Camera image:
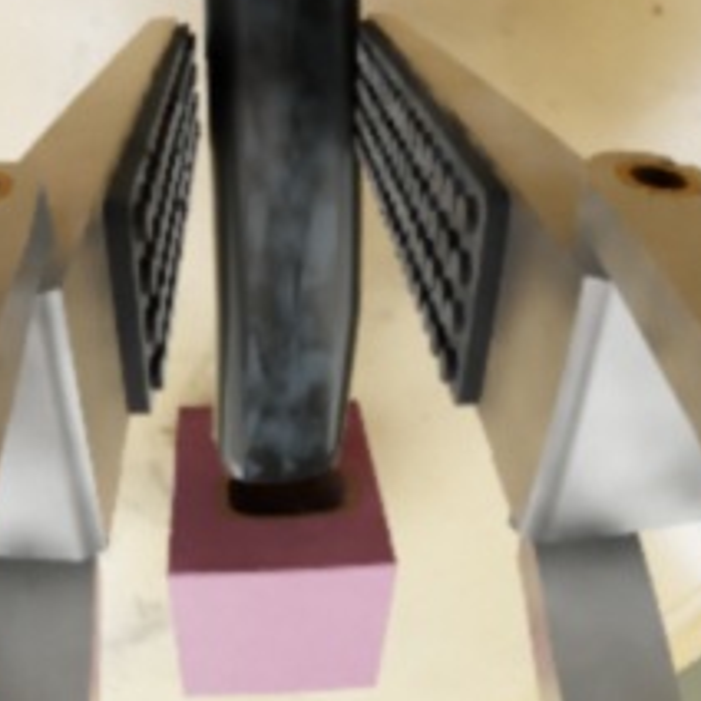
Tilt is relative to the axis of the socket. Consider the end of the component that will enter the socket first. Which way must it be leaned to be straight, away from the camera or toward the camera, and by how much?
Toward the camera, 2°

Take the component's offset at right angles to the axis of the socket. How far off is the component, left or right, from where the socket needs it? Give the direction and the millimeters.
2 mm left

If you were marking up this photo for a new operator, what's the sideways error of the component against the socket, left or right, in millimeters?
Left, 2 mm

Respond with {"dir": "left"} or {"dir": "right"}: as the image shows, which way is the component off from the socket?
{"dir": "left"}

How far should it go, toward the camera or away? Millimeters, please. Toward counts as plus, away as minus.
-4 mm
